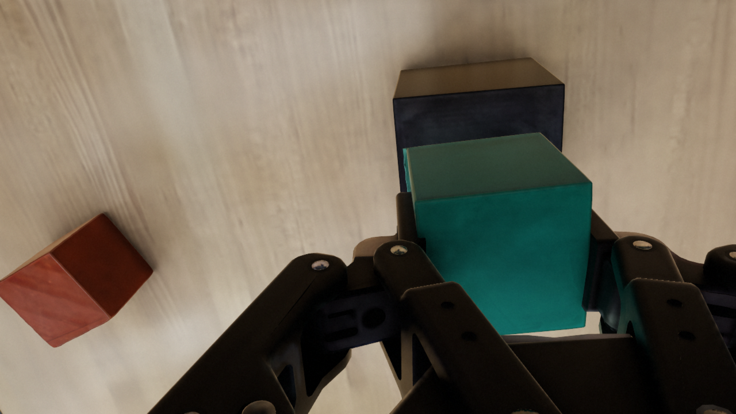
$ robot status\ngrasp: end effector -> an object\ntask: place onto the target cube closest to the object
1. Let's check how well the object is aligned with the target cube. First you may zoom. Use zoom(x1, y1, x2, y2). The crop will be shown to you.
zoom(310, 0, 620, 310)
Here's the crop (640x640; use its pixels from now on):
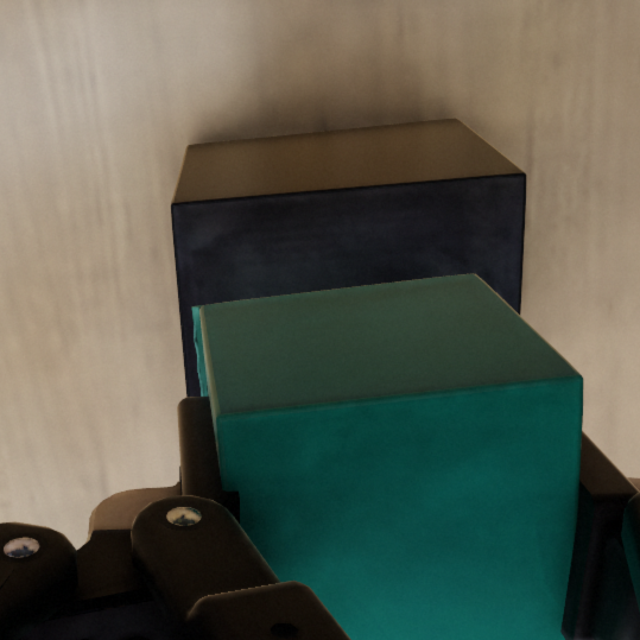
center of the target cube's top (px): [348, 353]
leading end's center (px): [337, 416]
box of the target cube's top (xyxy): [168, 171, 530, 506]
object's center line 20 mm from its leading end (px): [359, 469]
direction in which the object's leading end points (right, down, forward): [0.02, -0.41, 0.91]
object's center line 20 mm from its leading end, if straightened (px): [348, 471]
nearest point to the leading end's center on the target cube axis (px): [368, 432]
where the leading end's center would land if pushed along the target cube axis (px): [321, 339]
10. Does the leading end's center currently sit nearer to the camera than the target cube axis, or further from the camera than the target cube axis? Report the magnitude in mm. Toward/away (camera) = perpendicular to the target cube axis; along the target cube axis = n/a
nearer, 4 mm
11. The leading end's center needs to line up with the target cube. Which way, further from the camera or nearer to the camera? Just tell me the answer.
further
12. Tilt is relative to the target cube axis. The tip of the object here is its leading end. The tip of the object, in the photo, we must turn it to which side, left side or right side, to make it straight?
right
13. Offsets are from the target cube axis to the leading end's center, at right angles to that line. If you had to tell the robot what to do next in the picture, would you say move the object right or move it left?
I'd say move it right.
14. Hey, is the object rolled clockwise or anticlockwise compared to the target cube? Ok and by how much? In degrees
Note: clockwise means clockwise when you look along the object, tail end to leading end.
anticlockwise, 1°
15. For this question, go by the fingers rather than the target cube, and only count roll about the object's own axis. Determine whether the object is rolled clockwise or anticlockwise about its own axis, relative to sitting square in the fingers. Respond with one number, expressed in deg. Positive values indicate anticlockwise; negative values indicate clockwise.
5
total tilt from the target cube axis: 5°
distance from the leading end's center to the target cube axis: 6 mm
